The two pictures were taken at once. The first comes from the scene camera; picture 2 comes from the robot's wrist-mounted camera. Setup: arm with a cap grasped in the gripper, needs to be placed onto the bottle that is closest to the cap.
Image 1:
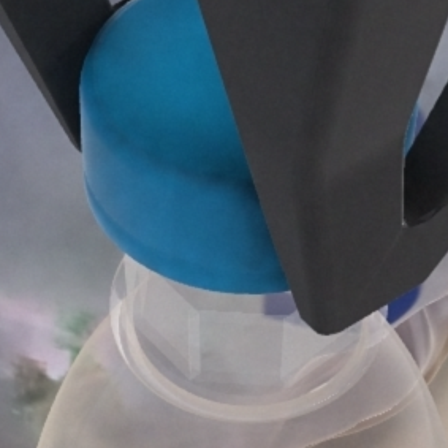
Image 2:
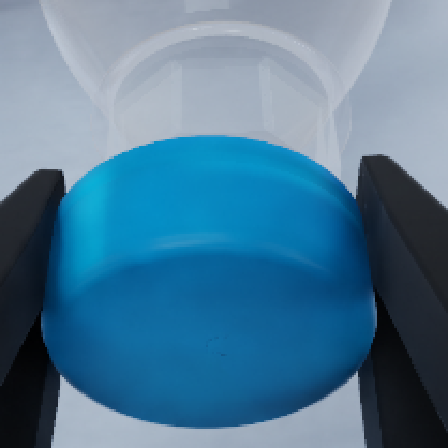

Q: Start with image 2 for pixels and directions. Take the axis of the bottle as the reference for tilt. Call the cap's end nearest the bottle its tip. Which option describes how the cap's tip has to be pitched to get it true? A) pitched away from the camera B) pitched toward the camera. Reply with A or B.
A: B
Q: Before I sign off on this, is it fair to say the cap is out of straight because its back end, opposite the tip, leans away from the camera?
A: No
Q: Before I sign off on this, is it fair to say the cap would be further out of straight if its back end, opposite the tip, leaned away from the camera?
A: No
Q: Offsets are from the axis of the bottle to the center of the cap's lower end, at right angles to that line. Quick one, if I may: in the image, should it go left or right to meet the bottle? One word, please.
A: right
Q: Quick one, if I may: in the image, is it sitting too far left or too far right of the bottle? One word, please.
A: left
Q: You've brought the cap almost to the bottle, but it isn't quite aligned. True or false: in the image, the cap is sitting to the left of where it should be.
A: True
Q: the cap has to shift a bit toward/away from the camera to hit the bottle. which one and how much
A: away, 0.6 mm
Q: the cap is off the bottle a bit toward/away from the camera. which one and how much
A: toward, 0.6 mm
